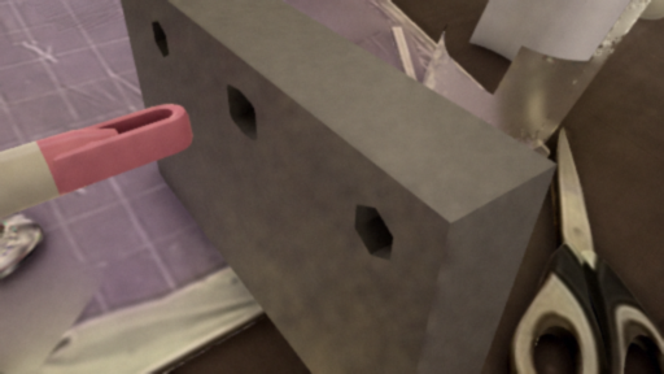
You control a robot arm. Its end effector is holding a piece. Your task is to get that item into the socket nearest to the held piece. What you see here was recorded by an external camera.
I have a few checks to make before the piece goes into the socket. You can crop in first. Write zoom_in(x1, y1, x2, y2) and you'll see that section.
zoom_in(0, 0, 350, 350)
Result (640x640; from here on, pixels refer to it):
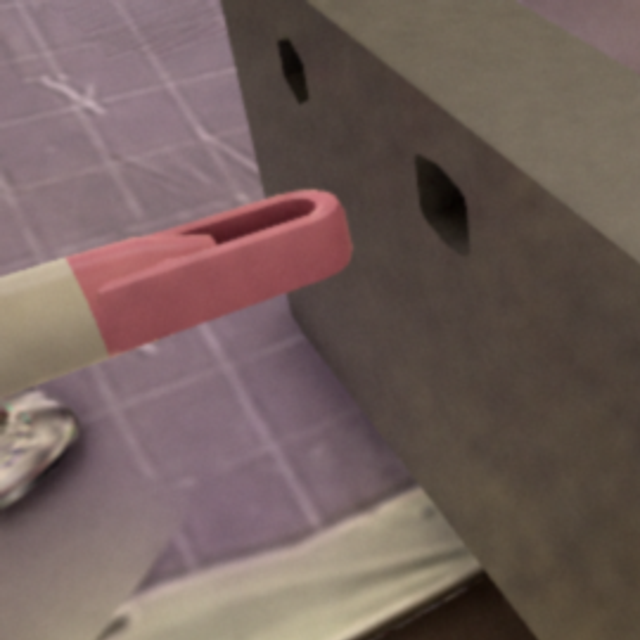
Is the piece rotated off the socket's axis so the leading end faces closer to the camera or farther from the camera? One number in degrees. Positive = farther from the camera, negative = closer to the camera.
0
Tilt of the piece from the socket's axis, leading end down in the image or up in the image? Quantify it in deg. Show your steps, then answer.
Leading end at [344, 222]
30 mm back along its center line: [112, 299]
If it were straight, that would be at [112, 298]
The difference has a component of 1.8 px down in the image
At about 8.52 px/mm, that's 1.8 / 8.52 = 0.2 mm
Its tail end leans asin(0.2 / 30) = 0° that way
Answer: 0°
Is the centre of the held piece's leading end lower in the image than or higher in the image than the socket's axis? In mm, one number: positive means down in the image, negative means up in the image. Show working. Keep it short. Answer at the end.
Leading end at [344, 222], socket at [442, 205]
Gap along the axis ≈ 14.3 mm
Pushed straight in, it lands at [438, 191]
Its miss has a component of 14.9 px up in the image
Scale that way ≈ 7.19 px/mm
Offset = 14.9 / 7.19 = 2.1 mm
Answer: -2.1
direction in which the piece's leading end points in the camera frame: [0.80, -0.37, 0.47]
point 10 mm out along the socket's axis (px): [377, 227]
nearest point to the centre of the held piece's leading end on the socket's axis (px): [348, 237]
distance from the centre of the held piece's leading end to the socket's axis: 2.2 mm
